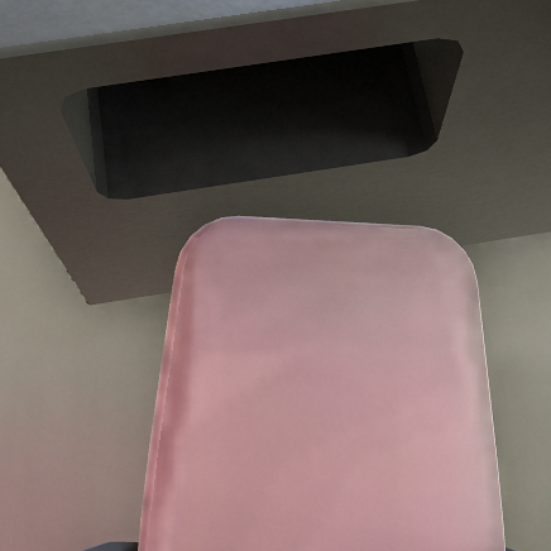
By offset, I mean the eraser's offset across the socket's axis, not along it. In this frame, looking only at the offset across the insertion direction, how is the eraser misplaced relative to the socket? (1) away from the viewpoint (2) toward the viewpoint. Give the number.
1
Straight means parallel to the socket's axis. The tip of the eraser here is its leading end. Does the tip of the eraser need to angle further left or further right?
Further left
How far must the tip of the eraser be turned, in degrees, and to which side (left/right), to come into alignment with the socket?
11 degrees, left
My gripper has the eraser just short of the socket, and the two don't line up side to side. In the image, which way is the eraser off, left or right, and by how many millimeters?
Right, 2.2 mm
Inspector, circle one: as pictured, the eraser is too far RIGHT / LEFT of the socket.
Right
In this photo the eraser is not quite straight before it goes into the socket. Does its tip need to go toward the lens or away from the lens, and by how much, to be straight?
Away from the lens, 10°
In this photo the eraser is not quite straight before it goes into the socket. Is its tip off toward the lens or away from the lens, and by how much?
Toward the lens, 10°
